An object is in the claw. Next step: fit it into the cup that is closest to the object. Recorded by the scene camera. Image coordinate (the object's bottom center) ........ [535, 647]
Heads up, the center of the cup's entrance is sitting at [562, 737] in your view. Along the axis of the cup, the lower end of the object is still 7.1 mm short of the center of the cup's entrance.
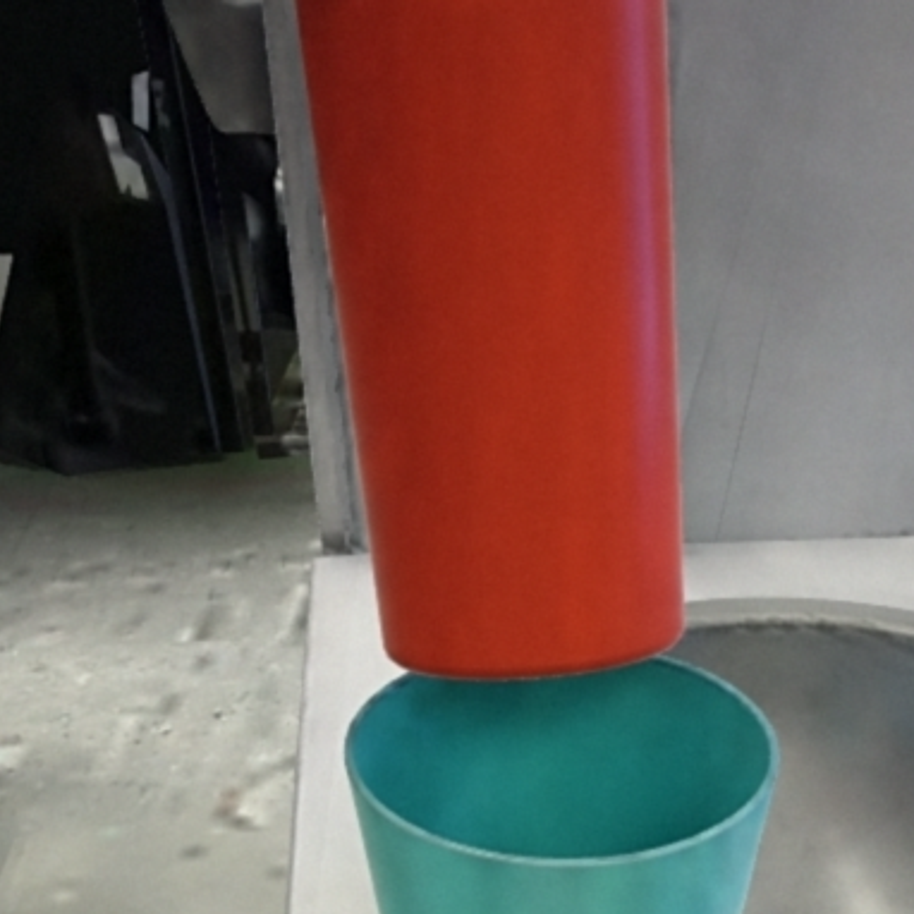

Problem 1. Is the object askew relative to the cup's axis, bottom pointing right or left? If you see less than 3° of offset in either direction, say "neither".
Right
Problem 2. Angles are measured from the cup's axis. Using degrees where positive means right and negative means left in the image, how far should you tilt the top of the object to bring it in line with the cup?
5°
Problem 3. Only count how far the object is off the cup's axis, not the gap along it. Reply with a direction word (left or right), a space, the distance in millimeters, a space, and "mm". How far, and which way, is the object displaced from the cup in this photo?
left 3.2 mm
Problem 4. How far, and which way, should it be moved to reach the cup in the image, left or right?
3.2 mm right
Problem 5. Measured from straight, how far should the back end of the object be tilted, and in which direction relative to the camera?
15°, toward the camera
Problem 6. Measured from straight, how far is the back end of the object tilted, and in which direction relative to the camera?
15°, away from the camera
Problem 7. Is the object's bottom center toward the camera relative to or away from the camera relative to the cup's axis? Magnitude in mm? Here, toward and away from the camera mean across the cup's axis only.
Away, 7.9 mm
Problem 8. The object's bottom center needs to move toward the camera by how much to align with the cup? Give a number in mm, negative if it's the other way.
7.9
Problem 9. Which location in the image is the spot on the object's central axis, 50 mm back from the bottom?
[493, 139]
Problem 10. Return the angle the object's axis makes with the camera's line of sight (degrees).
78°
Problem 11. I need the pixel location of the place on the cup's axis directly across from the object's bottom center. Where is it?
[563, 681]
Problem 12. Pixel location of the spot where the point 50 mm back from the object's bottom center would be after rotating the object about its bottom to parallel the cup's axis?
[533, 136]
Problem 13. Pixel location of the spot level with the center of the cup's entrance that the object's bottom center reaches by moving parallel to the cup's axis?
[535, 702]
